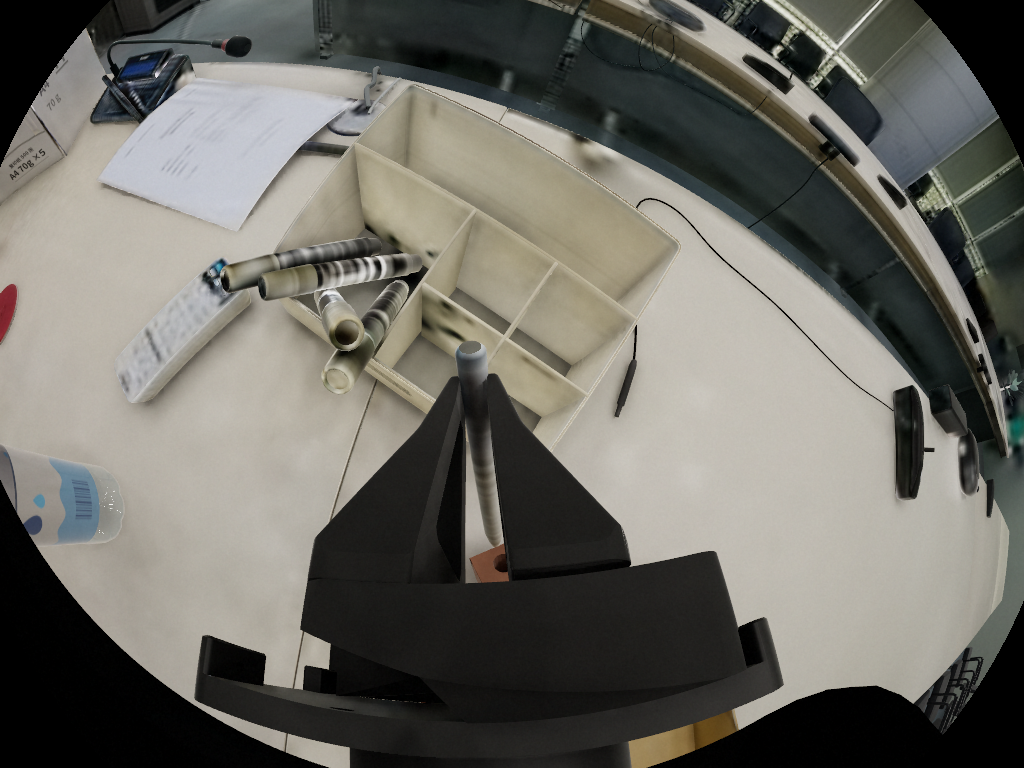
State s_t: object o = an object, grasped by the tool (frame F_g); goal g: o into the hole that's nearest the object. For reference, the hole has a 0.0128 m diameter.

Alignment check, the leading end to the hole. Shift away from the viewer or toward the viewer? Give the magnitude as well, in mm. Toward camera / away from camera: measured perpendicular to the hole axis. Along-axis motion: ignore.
2 mm toward

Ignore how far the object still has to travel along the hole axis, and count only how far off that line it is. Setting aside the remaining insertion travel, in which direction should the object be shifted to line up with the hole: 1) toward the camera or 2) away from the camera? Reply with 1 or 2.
1
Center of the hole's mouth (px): x=503, y=563
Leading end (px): x=495, y=543
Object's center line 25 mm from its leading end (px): x=492, y=522
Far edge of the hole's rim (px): x=502, y=553
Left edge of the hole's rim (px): x=493, y=564
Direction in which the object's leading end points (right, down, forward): [0.02, 0.75, 0.66]
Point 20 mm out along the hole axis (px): x=502, y=550
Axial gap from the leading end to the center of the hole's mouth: 28 mm
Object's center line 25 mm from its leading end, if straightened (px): x=492, y=523
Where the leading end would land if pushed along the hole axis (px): x=498, y=561
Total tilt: 0°
